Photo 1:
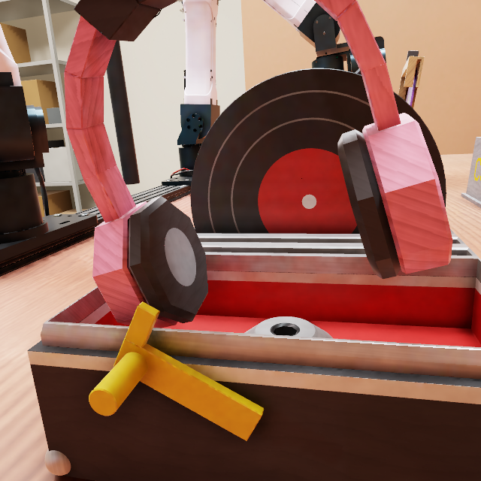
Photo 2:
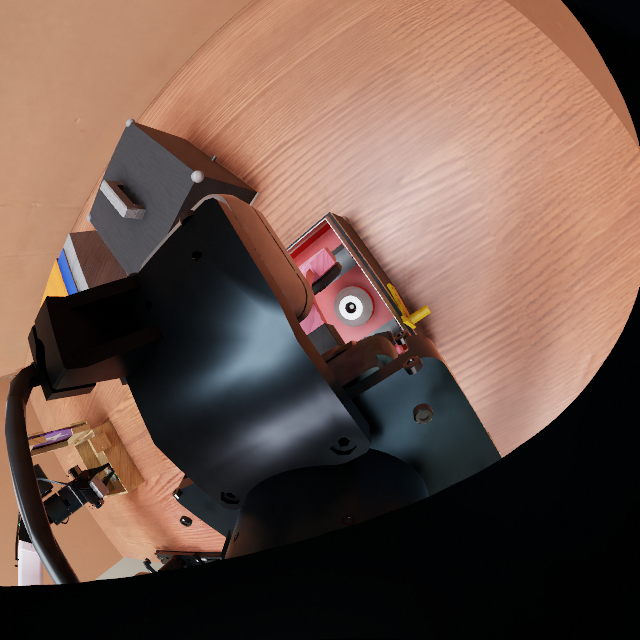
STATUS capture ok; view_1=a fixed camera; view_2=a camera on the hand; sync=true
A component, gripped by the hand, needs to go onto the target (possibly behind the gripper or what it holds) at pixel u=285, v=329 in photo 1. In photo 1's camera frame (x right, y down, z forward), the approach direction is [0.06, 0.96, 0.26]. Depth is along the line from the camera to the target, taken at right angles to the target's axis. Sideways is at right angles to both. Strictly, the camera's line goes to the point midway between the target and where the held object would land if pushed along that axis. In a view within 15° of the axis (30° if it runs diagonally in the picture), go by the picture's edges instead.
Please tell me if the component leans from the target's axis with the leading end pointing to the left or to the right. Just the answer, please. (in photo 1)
Right
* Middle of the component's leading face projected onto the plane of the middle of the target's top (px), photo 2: [351, 307]
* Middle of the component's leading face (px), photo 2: [345, 310]
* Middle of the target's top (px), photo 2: [350, 307]
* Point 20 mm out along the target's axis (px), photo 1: [283, 278]
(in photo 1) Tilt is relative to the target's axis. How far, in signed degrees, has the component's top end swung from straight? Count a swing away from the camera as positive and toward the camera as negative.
-5°
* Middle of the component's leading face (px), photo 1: [283, 288]
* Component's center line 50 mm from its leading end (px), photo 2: [344, 330]
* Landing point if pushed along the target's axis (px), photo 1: [284, 330]
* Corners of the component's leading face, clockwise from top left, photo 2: [297, 268], [316, 252], [391, 349], [371, 362]
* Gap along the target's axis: 16.5 mm
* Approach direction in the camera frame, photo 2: [0.37, -0.17, 0.91]
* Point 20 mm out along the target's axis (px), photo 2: [344, 310]
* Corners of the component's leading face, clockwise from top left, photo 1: [165, 303], [437, 237], [453, 266], [144, 333]
